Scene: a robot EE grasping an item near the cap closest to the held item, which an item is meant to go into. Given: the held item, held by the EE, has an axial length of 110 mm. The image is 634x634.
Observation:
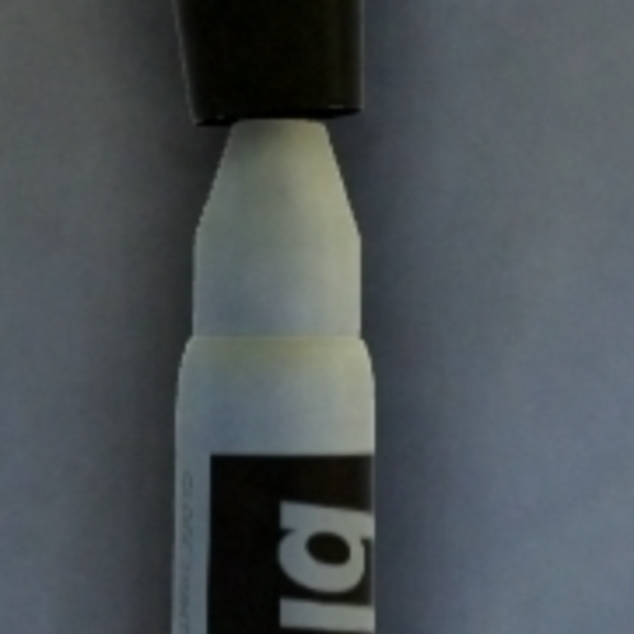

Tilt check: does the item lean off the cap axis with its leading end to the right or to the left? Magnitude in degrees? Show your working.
Leading end at (279, 125)
30 mm back along its center line: (275, 468)
If it were straight, that would be at (307, 466)
The difference has a component of 32.3 px to the left
At about 11.46 px/mm, that's 32.3 / 11.46 = 2.8 mm
Its back end leans asin(2.8 / 30) = 5° that way, so its leading end points to the right
=> 5° right
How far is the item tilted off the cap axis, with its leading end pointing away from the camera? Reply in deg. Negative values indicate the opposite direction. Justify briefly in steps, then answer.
If it were straight, the item would be seen about 86° from end-on
It's seen about 82° from end-on
Its back end leans 86 - 82 = 4° nearer to the camera, so its leading end points further from the camera
=> 4
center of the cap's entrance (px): (278, 114)
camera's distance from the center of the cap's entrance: 17.3 cm
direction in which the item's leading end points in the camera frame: [0.01, -1.00, 0.04]
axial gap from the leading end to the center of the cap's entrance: 1.1 mm
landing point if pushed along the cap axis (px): (278, 113)
